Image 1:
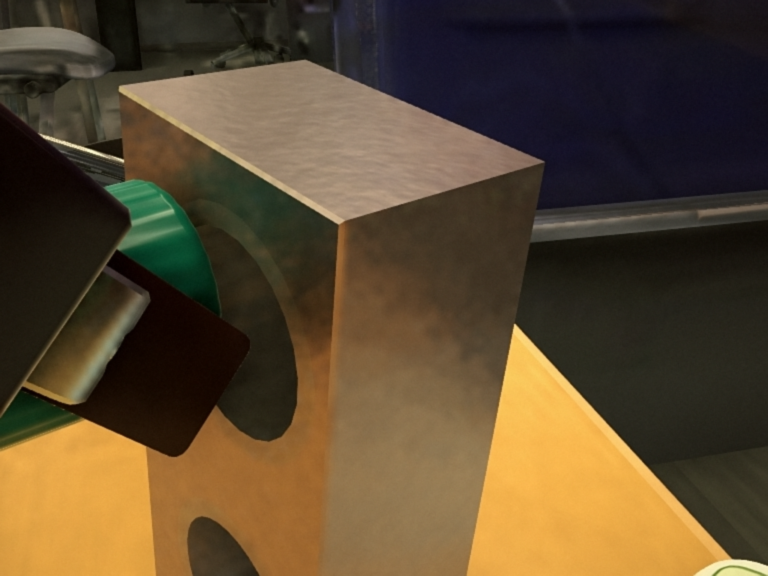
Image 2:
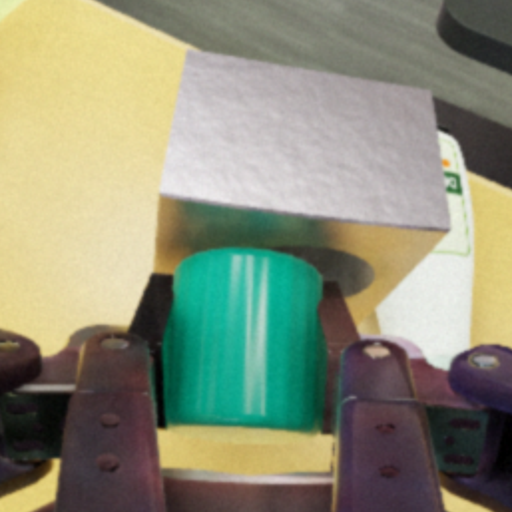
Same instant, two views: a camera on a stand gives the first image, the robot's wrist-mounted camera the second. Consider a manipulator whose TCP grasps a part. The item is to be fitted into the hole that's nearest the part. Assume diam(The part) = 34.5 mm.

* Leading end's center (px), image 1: (170, 278)
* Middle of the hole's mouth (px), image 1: (230, 335)
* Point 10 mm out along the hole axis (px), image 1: (176, 354)
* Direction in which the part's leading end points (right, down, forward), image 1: [0.74, -0.29, 0.61]
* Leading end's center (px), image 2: (248, 275)
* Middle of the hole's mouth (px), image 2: (299, 277)
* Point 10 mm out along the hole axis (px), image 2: (298, 315)
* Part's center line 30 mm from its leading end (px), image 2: (241, 399)
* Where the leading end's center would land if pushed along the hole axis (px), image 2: (249, 263)
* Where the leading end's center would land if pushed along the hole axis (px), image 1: (188, 273)

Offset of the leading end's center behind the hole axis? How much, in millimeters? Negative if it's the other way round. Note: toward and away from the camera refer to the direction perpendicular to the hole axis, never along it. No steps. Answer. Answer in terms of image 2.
-7.7

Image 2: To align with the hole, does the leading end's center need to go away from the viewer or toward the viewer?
Away

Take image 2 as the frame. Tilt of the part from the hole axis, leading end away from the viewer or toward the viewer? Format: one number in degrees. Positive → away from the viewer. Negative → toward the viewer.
0

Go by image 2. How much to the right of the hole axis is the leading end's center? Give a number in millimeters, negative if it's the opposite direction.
-12.3

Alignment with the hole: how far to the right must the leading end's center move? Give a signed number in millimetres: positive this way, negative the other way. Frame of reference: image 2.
12.3

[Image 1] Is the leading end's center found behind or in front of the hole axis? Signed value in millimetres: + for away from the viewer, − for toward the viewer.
7.9

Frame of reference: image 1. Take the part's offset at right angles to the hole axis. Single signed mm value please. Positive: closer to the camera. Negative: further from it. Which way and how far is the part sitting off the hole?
-7.9
